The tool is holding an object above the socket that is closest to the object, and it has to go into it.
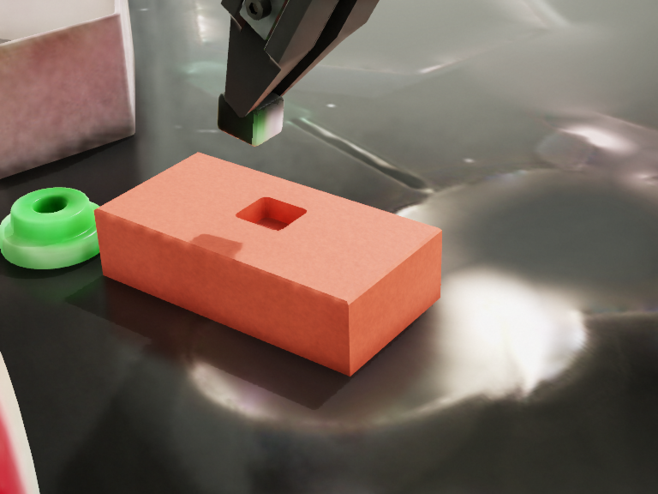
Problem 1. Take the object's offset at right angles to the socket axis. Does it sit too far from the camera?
No.

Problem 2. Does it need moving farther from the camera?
Yes.

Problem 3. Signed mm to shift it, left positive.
-4.4 mm

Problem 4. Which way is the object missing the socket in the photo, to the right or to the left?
It's missing it to the left.

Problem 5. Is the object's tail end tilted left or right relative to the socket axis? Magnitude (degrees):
6° right

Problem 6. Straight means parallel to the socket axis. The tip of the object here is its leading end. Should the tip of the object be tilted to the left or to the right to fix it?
The tip should be tilted to the right.

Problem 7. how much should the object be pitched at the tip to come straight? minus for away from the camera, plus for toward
+7°

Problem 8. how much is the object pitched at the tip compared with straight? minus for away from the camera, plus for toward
-7°

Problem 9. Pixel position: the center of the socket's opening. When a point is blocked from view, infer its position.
x=271, y=213

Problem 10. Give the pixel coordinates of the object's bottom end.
x=249, y=131

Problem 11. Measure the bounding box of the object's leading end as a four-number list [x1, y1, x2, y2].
[214, 113, 284, 150]

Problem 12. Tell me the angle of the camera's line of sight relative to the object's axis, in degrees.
58

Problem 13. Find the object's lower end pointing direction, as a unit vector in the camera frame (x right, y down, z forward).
[-0.09, 0.79, 0.60]

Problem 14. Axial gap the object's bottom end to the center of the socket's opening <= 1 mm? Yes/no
no

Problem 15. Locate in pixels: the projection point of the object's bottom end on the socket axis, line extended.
x=266, y=128

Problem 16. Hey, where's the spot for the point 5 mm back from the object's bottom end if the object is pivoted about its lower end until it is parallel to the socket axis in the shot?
x=248, y=113

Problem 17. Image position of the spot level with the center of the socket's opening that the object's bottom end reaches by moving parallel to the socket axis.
x=255, y=216
